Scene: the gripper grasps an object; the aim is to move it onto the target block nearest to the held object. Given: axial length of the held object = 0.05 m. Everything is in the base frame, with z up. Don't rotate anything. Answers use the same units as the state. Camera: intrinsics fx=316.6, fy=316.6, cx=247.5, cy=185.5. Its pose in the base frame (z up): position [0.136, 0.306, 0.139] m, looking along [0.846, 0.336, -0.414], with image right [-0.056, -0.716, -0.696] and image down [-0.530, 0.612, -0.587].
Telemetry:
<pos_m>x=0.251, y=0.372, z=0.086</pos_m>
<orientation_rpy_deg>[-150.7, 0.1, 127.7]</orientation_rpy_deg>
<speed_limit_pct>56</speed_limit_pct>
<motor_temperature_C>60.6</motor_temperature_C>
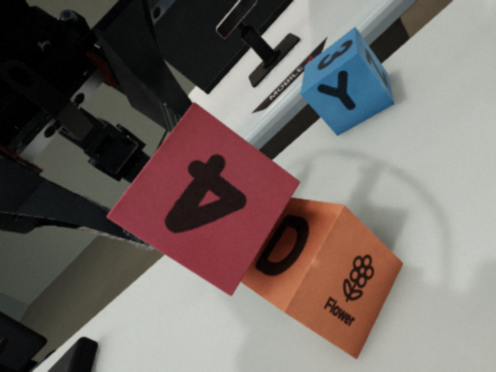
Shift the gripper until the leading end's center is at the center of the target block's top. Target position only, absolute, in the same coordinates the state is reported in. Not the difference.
x=0.254, y=0.367, z=0.069
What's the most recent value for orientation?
[-150.7, 0.1, 127.7]
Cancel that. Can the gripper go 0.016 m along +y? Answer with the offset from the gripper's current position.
x=0.000, y=0.016, z=0.000
